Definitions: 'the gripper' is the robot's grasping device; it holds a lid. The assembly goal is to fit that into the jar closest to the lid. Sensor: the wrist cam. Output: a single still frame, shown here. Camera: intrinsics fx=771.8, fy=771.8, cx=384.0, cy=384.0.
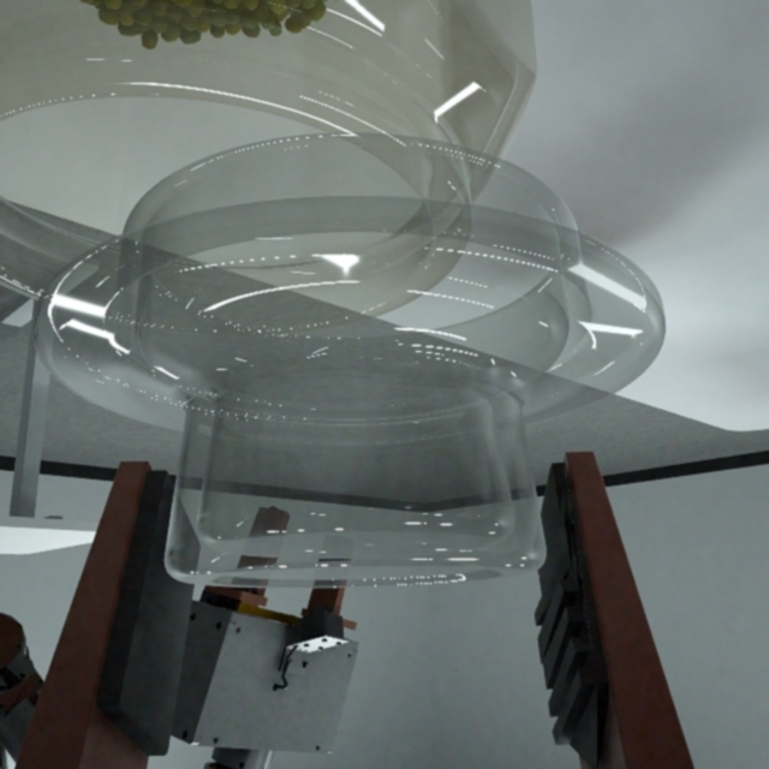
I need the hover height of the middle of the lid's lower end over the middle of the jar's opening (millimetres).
5 mm
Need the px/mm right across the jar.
5.6
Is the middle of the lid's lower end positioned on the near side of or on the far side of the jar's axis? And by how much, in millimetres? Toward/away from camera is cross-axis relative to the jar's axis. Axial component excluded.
Near side, 6 mm
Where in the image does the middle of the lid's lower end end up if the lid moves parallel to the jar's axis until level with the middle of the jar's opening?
(352, 238)
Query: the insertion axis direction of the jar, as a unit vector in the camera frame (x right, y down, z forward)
[-0.02, -0.96, 0.28]
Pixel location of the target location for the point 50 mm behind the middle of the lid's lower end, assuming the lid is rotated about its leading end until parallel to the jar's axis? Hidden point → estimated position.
(355, 551)
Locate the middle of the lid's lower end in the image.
(353, 262)
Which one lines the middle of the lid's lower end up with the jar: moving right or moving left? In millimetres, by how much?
Left, 27 mm
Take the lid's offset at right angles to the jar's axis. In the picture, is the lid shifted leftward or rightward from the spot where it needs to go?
It's shifted rightward.
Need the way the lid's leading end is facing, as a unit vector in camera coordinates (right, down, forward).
[-0.02, -0.95, 0.30]
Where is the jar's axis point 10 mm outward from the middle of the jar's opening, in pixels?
(201, 298)
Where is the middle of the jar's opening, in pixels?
(203, 247)
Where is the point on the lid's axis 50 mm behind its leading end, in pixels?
(357, 550)
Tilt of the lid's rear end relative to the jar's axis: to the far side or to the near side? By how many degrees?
Near side, 1.1°
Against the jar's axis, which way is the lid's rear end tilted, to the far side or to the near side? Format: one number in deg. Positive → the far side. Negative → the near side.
-1.1
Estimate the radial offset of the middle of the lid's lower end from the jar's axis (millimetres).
27 mm
